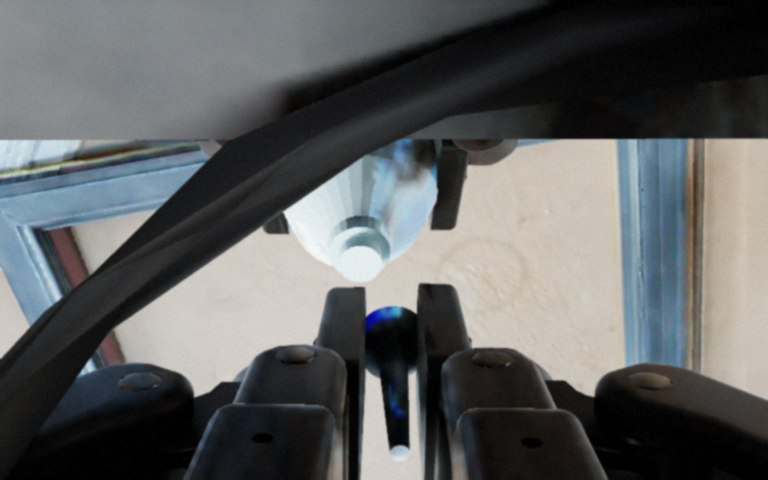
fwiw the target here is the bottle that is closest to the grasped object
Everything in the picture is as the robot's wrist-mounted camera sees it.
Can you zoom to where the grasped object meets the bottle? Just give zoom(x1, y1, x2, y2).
zoom(180, 50, 610, 480)
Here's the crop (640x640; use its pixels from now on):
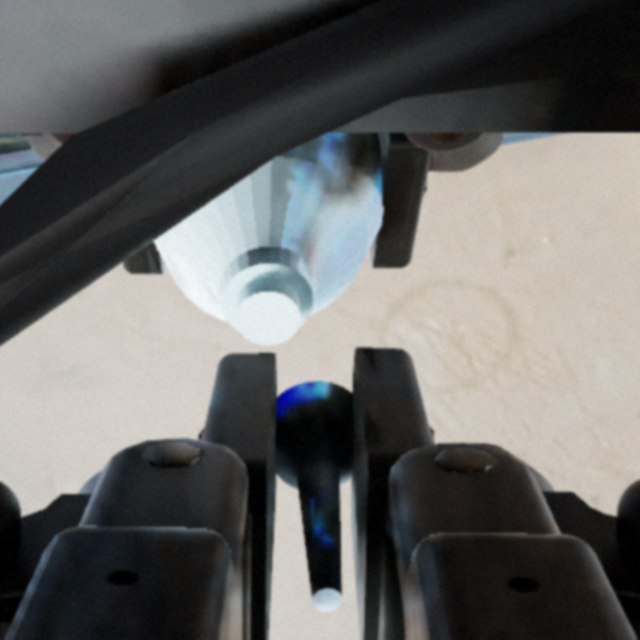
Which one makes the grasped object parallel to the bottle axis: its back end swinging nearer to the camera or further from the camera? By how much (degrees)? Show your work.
Leading end at [314, 427]
30 mm back along its center line: [328, 595]
If it were straight, that would be at [327, 609]
The difference has a component of 13.3 px nearer to the camera
At about 7.24 px/mm, that's 13.3 / 7.24 = 1.8 mm
Its back end leans asin(1.8 / 30) = 3° that way, so its leading end points further from the camera
Final answer: 3° further
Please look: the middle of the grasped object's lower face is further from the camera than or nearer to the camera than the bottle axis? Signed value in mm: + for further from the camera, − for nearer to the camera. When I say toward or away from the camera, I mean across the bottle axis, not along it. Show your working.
Leading end at [314, 427], bottle at [268, 319]
Gap along the axis ≈ 27.2 mm
Pushed straight on, it lands at [306, 306]
Its miss has a component of 11.0 px nearer to the camera
Scale that way ≈ 6.1 px/mm
Offset = 11.0 / 6.1 = 1.8 mm
Final answer: -1.8
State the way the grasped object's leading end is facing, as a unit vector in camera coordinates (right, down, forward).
[-0.04, -0.47, 0.88]
